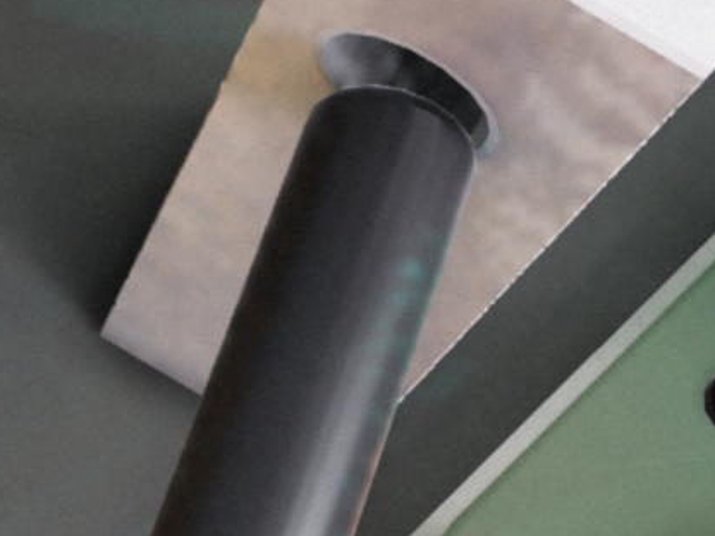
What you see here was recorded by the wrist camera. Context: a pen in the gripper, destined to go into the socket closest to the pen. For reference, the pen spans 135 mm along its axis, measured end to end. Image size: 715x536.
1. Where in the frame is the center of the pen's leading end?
[399, 122]
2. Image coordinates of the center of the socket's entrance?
[404, 93]
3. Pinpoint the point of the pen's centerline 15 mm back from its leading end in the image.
[328, 324]
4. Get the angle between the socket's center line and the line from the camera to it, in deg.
64
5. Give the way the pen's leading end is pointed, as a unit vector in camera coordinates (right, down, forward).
[0.31, -0.81, 0.50]
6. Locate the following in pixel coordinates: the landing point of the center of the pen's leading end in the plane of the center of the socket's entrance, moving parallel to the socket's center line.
[405, 111]
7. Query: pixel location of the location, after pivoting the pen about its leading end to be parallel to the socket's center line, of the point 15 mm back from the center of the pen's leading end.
[287, 316]
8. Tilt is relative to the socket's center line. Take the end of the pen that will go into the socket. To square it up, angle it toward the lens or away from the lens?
Toward the lens
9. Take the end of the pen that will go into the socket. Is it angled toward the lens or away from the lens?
Away from the lens
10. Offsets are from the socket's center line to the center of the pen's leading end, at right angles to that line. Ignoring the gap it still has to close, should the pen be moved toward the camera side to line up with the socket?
Yes
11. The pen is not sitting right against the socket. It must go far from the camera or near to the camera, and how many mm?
Near to the camera, by 2 mm.
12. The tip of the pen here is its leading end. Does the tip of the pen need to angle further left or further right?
Further right
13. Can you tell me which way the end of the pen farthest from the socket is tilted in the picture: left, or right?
Right
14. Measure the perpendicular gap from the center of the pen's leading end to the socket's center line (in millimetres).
2
